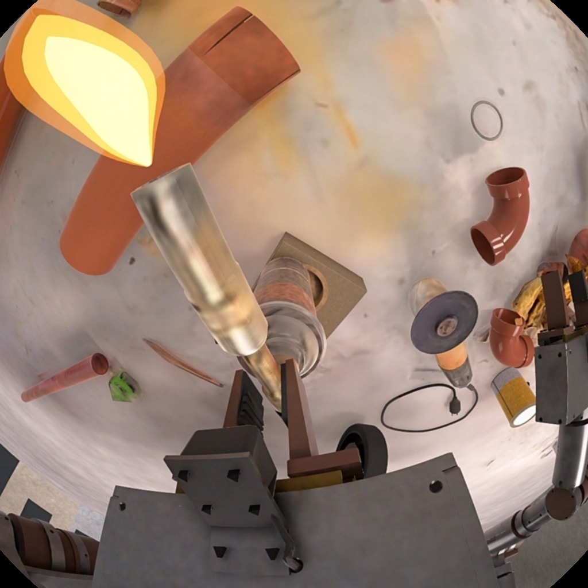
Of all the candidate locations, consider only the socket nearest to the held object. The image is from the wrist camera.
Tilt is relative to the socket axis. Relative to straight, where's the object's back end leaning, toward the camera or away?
It's leaning toward the camera.
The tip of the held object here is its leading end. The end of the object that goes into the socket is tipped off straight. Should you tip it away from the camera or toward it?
toward
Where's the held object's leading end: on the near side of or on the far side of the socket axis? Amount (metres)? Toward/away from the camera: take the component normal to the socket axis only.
near side, 0.0150 m
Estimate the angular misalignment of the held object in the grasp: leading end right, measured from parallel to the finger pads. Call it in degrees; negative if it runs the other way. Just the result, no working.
-1
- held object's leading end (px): [284, 281]
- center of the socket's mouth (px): [297, 291]
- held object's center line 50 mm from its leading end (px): [283, 294]
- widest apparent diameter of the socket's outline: 52 px
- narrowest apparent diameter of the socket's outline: 45 px
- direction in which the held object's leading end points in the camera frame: [0.00, -0.33, 0.94]
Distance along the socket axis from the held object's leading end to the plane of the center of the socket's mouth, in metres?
Can't tell exactly at this size: probably 0.0000 to 0.0270 m. A closer look would help.
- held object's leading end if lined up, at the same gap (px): [297, 293]
